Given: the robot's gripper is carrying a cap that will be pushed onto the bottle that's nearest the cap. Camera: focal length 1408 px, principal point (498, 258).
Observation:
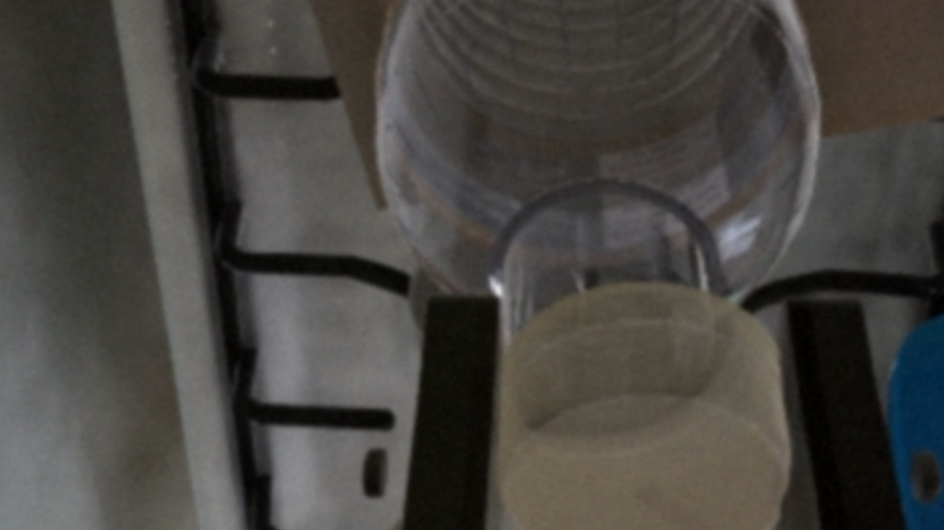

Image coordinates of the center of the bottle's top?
(606, 336)
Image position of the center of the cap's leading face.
(639, 386)
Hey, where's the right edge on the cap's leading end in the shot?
(784, 379)
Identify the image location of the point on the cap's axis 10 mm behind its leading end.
(644, 466)
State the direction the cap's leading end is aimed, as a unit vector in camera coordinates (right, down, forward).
[0.03, -0.66, 0.75]
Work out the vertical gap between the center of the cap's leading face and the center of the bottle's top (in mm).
24.0 mm
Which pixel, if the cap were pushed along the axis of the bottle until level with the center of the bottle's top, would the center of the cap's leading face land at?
(627, 244)
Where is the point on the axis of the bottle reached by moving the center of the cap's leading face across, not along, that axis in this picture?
(615, 483)
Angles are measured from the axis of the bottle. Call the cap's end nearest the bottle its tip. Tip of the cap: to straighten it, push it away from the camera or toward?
Away
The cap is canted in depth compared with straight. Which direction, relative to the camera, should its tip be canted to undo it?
Away from the camera
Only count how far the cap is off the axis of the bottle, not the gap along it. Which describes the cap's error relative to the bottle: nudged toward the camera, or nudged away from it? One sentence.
It's nudged toward the camera.
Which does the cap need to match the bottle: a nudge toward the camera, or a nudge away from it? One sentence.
It needs a nudge away from the camera.
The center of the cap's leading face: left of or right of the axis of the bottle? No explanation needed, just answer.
Right
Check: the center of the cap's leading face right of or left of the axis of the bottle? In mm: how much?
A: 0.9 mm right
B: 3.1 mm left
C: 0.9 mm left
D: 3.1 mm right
D
